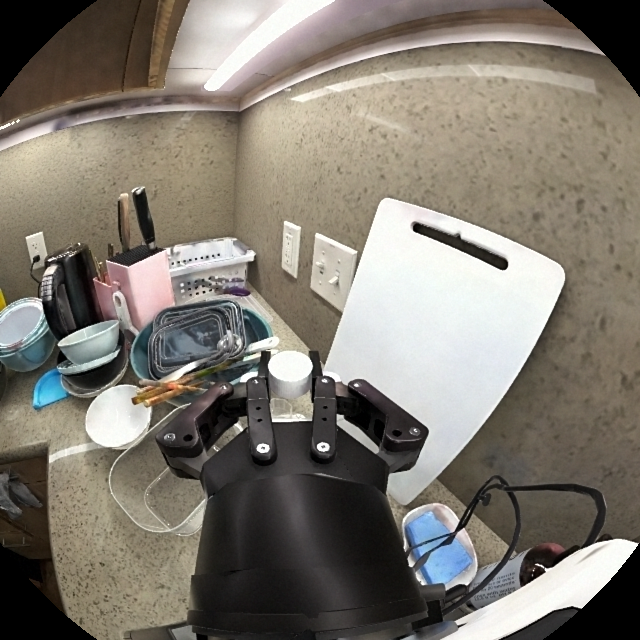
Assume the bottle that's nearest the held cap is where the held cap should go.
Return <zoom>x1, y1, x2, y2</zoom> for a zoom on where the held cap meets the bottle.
<zoom>250, 340, 350, 440</zoom>
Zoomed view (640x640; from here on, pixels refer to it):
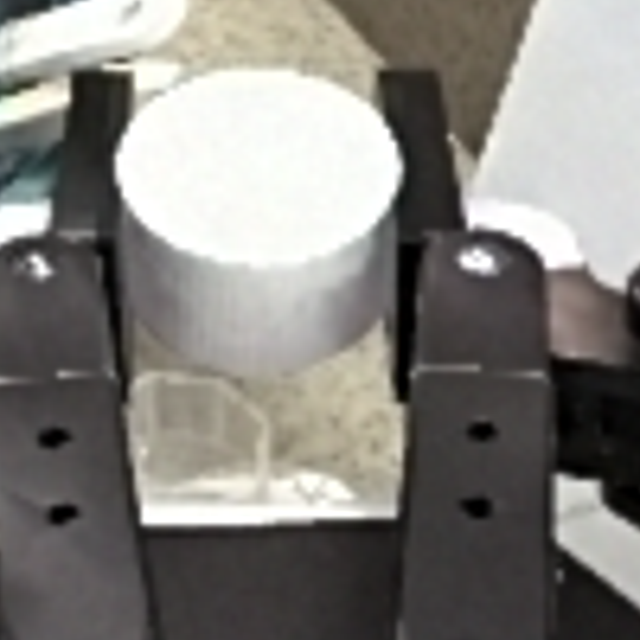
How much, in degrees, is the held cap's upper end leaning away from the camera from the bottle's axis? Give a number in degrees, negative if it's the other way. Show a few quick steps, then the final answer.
If it were straight, the held cap would be seen about 44° from end-on
It's seen about 43° from end-on
Its upper end leans 44 - 43 = 1° toward the camera, so its leading end points away from the camera
Answer: -1
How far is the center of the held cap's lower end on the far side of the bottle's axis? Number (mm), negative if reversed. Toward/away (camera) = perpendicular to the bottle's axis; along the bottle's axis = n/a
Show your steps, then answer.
Leading end at (258, 269), bottle at (176, 443)
Gap along the axis ≈ 34.6 mm
Pushed straight on, it lands at (250, 459)
Its miss has a component of 14.5 px toward the camera
Scale that way ≈ 6.2 px/mm
Offset = 14.5 / 6.2 = 2.3 mm
Answer: -2.3
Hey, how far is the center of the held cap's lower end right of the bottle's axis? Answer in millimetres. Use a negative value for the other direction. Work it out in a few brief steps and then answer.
Leading end at (258, 269), bottle at (176, 443)
Gap along the axis ≈ 34.6 mm
Pushed straight on, it lands at (250, 459)
Its miss has a component of 73.9 px right
Scale that way ≈ 8.0 px/mm
Offset = 73.9 / 8.0 = 9.2 mm
Answer: 9.2
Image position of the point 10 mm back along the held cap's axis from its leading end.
(258, 206)
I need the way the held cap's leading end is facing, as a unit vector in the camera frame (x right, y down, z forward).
[-0.07, 0.83, 0.56]
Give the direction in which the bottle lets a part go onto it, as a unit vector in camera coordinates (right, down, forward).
[-0.10, 0.84, 0.53]
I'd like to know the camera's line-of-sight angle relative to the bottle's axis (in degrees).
38°
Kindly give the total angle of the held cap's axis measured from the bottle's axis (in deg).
2°
